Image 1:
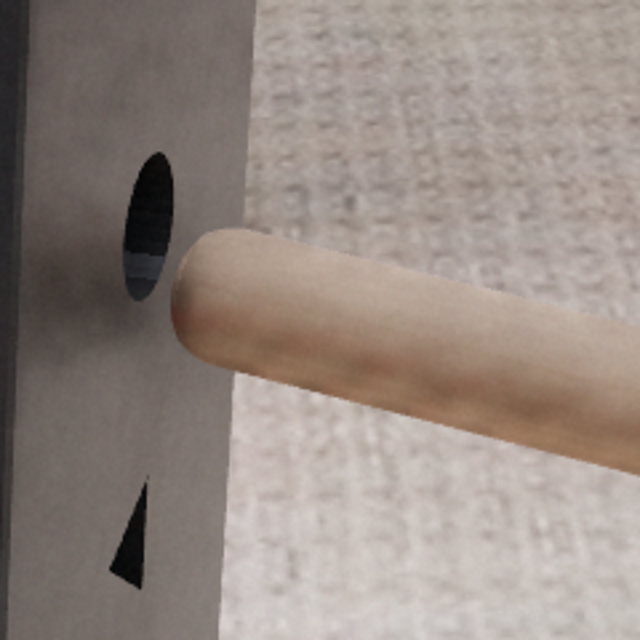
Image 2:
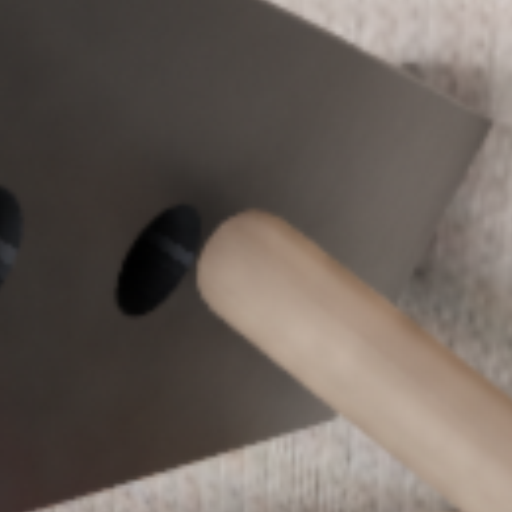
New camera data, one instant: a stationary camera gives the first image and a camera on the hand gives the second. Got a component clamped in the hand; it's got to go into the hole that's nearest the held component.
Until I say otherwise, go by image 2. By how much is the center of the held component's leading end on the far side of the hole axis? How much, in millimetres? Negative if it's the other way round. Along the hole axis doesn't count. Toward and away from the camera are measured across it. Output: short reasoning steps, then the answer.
Image 2: leading end at (220, 243), hole at (159, 261)
Image 1: leading end at (186, 286), hole at (149, 226)
Let g be the gap along the axis, d the offset away from image 2's camera, and s the offset downward in image 2
s ≈ -6.2 mm
In image 2 it looks 5.5 mm out along the axis: 0.87 g + 0.49 d + 0.01 s = 5.5
In image 1 it looks 5.8 mm across the axis (down is positive): 1.0 d + 0.03 s = 5.8
Solving: g = 3.0 mm, d = 6.0 mm
Final answer: +6.0

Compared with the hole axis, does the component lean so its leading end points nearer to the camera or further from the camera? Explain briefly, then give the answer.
If it were straight, the component would be seen about 63° from end-on
It's seen about 68° from end-on
Its back end leans 68 - 63 = 5° further from the camera, so its leading end points nearer to the camera
Final answer: Nearer

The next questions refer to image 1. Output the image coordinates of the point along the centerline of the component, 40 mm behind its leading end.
(536, 372)

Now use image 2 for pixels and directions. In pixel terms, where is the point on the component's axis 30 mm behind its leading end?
(398, 378)

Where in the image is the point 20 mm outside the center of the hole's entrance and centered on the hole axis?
(280, 339)

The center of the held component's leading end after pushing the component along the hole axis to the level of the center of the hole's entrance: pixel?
(203, 232)

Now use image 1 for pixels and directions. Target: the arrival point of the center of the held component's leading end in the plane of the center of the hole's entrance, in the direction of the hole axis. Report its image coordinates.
(159, 282)
